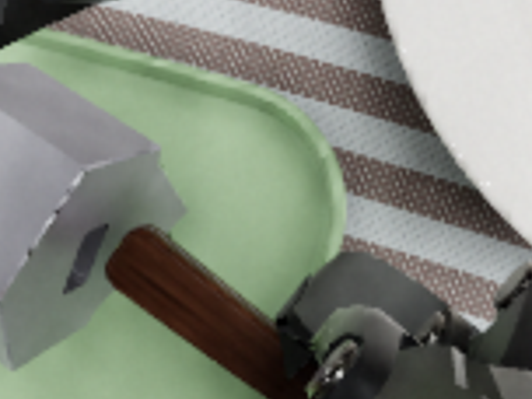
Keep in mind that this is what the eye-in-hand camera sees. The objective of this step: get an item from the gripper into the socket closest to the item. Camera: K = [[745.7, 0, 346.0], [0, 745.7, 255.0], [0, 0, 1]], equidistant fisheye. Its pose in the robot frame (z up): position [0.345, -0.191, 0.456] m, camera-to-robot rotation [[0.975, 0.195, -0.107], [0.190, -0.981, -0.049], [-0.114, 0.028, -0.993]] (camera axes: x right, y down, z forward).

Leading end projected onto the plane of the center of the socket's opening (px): [108, 237]
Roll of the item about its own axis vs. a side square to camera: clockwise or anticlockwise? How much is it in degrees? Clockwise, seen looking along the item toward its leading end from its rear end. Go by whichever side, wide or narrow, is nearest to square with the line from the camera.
Anticlockwise, 21°
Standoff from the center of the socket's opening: 3.4 mm
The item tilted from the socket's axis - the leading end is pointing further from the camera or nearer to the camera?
Nearer
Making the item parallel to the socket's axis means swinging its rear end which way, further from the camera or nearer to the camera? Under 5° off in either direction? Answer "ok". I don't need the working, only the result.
Nearer
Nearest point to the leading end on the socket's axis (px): [96, 267]
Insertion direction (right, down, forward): [-0.84, -0.53, 0.08]
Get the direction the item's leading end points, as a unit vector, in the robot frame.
[-0.87, 0.45, 0.19]
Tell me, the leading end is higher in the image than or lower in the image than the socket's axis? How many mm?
Higher, 7.2 mm
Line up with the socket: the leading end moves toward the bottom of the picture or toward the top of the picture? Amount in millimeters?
Down, 7.2 mm
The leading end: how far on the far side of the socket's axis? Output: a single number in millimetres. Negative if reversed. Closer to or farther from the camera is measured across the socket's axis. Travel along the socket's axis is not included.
4.4
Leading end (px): [120, 245]
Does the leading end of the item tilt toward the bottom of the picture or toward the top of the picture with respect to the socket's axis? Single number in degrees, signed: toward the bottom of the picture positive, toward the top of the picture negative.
-3
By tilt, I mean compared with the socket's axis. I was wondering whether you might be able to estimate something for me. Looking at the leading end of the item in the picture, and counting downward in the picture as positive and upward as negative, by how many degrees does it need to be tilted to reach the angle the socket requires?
+3°
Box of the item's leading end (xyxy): [98, 218, 141, 272]
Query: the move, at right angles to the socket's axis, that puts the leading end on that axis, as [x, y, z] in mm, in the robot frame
[-2.1, -5.4, 6.2]
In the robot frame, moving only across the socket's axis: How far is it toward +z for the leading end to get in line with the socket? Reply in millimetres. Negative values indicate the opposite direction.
6.2
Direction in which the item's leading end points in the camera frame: [-0.79, -0.61, -0.12]
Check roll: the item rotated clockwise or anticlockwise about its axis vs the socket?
Clockwise
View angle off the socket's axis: 69°
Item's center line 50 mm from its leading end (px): [293, 376]
